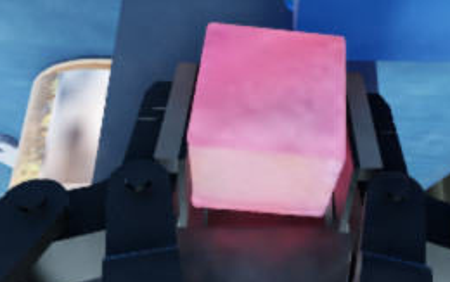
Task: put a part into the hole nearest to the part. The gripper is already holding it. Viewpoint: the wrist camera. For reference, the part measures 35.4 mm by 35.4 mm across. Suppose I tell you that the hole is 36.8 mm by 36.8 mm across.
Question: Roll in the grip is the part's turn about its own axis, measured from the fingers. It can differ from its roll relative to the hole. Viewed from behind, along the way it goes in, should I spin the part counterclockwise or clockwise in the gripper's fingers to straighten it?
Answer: counterclockwise
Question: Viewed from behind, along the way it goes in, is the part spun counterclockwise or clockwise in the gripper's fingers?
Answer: clockwise
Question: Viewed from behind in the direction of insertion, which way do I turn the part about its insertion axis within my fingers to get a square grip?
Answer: Anticlockwise
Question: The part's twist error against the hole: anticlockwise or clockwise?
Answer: The twist error is clockwise.
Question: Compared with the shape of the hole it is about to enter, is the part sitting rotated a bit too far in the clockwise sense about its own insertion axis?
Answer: Yes
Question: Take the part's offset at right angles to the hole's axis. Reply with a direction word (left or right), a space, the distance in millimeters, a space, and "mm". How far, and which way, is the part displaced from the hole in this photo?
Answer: left 2.2 mm
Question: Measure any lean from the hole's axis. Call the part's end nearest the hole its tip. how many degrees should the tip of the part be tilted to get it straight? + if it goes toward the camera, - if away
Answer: -8.2°
